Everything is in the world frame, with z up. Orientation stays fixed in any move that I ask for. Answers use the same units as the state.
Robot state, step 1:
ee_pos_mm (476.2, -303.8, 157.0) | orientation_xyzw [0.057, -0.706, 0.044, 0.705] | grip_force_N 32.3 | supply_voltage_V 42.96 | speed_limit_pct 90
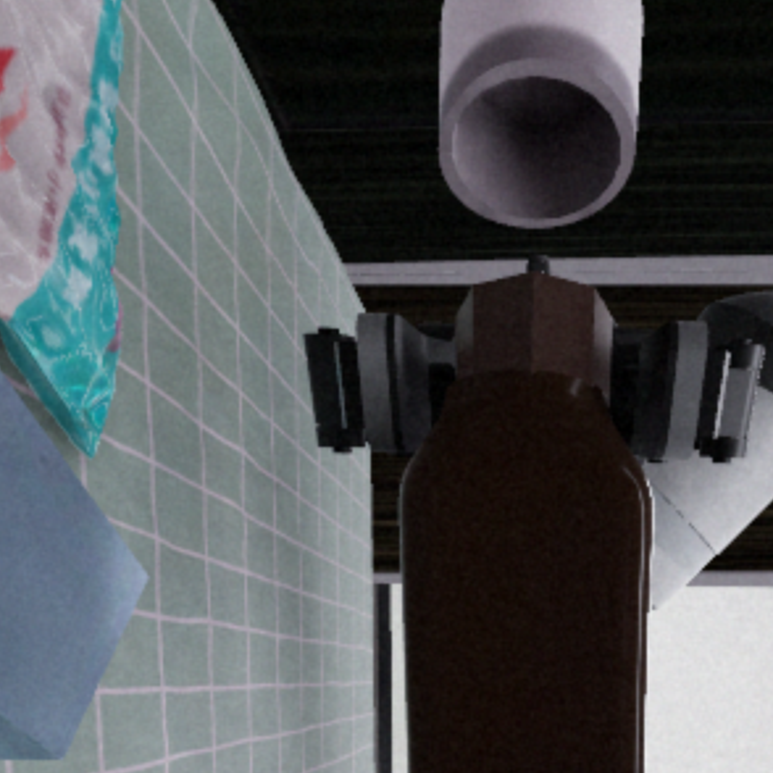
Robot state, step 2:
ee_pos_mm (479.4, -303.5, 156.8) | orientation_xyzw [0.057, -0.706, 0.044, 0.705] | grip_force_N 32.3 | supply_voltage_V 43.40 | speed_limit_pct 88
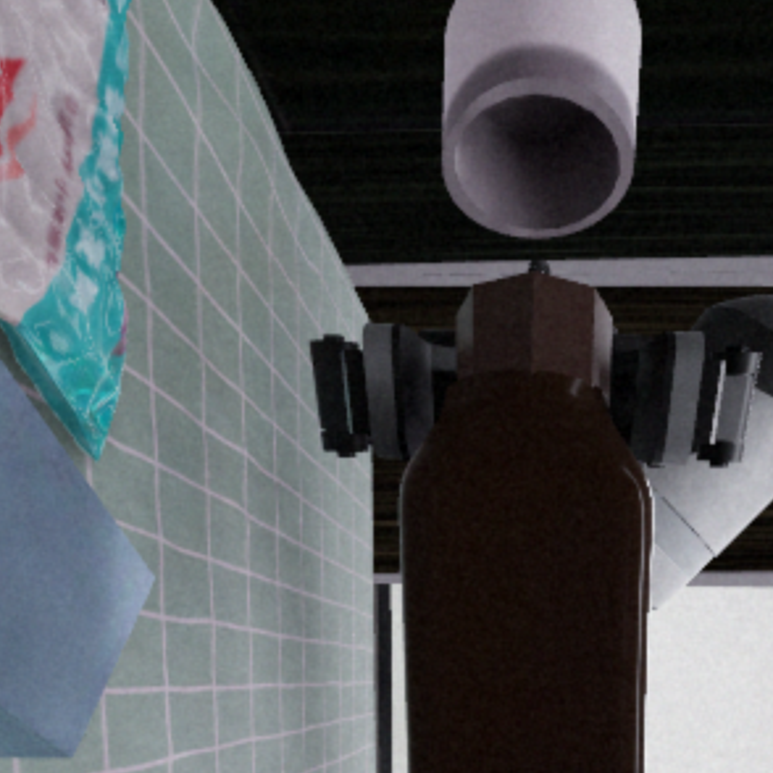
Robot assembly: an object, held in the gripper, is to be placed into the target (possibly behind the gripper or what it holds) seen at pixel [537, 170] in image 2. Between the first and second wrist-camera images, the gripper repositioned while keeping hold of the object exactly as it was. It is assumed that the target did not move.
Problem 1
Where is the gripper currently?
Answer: (479.4, -303.5, 156.8)
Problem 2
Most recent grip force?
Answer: 32.3 N
